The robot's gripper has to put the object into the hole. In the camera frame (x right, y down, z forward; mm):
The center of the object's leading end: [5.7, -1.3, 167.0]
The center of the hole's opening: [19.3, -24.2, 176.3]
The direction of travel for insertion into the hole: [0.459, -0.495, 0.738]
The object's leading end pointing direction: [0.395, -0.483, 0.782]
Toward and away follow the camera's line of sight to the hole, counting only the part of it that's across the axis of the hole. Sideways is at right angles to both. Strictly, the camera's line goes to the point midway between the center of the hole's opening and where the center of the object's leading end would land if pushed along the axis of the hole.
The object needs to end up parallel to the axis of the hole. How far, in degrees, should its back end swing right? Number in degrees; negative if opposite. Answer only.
-2
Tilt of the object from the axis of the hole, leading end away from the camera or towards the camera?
away
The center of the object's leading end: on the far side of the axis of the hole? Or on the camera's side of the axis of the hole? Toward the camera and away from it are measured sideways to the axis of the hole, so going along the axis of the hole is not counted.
far side
